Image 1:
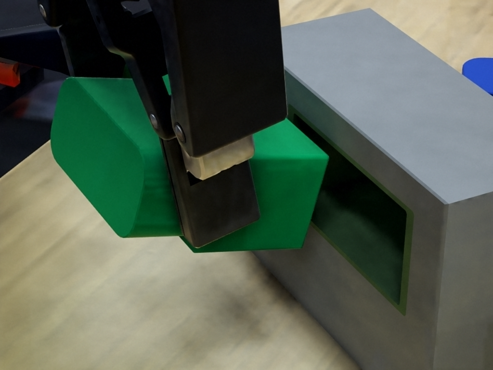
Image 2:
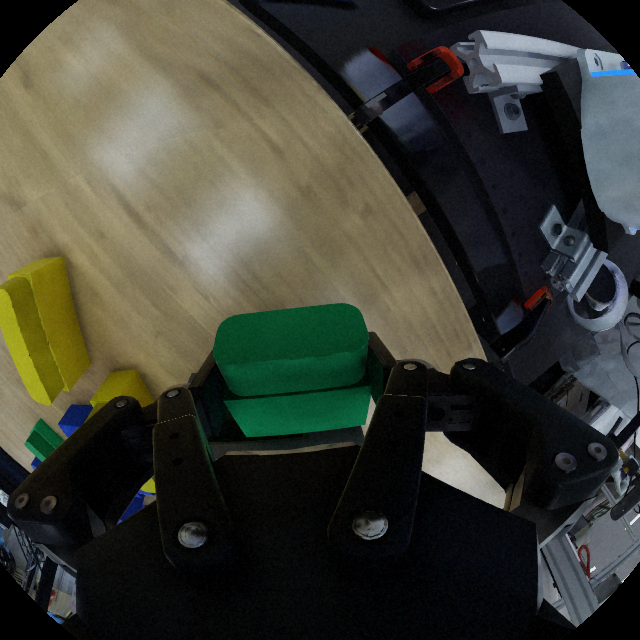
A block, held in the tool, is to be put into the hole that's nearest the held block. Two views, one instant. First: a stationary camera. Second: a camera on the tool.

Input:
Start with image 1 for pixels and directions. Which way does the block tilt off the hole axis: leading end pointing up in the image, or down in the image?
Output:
down
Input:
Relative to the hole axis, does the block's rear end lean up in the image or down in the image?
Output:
up
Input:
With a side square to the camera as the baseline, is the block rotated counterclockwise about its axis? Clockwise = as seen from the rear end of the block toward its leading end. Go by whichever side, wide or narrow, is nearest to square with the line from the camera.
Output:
no
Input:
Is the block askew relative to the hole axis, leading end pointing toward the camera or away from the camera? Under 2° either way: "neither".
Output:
away
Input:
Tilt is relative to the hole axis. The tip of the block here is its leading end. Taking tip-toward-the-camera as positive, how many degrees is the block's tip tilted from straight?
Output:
-9 degrees
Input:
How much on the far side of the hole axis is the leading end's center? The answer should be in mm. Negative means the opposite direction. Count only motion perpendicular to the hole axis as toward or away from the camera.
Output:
26.2
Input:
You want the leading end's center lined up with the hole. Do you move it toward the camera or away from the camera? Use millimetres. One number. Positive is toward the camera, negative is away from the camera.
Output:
26.2
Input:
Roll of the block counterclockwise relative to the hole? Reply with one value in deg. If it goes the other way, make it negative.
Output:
-1
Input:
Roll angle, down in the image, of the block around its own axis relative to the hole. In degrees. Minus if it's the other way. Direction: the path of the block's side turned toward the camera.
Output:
1
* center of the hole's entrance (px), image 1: (344, 206)
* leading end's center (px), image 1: (263, 154)
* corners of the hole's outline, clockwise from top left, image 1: (293, 112), (407, 211), (399, 306), (290, 200)
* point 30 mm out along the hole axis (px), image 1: (255, 230)
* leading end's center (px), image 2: (303, 407)
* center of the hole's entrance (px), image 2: (246, 419)
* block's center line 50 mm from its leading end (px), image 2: (291, 346)
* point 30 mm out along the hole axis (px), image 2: (234, 380)
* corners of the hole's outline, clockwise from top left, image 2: (202, 403), (299, 396), (303, 436), (190, 442)
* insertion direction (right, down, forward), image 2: [0.06, 0.88, 0.46]
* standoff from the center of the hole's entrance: 9.1 mm
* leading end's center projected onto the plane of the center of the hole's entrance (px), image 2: (304, 418)
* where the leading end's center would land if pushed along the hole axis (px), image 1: (289, 147)
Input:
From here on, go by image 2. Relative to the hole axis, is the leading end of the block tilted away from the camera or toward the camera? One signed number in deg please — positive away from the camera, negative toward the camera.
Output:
14
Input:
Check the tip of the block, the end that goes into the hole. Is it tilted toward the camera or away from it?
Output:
Away from it
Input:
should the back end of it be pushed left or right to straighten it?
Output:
right
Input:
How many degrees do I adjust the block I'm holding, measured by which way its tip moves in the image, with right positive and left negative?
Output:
-4°
